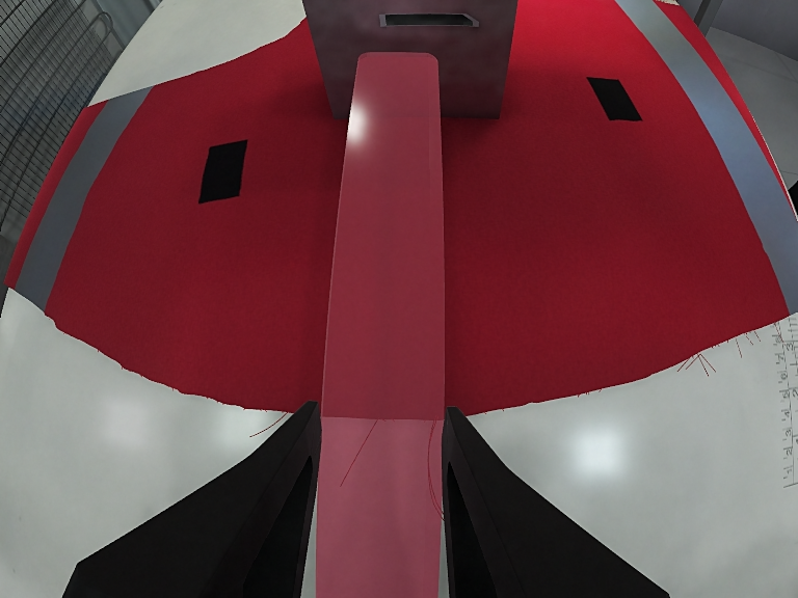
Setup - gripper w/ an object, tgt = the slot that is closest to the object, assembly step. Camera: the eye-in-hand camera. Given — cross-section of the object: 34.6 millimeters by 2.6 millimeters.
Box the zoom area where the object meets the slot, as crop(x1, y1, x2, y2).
crop(250, 0, 580, 330)
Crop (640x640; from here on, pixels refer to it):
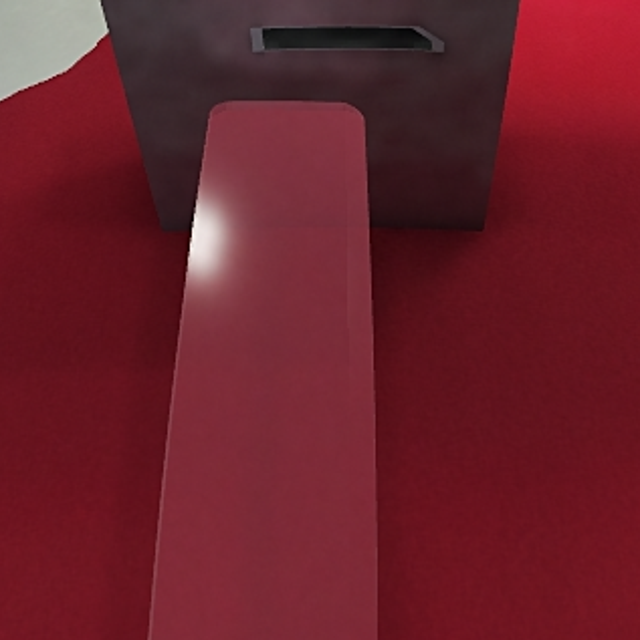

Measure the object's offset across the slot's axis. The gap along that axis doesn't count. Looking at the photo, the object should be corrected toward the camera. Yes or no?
Yes

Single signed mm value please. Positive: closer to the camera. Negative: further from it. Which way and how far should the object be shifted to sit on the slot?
15

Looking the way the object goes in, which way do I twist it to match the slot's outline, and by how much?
Counterclockwise, 3.4°

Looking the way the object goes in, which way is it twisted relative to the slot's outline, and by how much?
Clockwise, 3.4°

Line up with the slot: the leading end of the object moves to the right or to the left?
Right

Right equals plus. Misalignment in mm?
-13 mm

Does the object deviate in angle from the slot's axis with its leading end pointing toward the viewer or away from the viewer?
Toward

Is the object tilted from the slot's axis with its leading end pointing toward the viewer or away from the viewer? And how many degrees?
1.7 deg toward

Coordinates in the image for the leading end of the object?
(287, 105)

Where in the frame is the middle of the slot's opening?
(347, 37)

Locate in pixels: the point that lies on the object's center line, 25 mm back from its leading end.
(284, 175)

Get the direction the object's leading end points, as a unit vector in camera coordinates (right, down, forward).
[0.03, -0.95, 0.32]

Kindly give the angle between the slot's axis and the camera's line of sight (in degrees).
30.7

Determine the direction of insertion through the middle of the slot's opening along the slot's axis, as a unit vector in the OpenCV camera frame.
[0.05, -0.94, 0.35]

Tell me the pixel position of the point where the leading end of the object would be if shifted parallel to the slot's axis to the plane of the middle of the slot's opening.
(289, 86)

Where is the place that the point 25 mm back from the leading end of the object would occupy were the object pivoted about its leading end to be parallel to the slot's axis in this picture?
(282, 172)
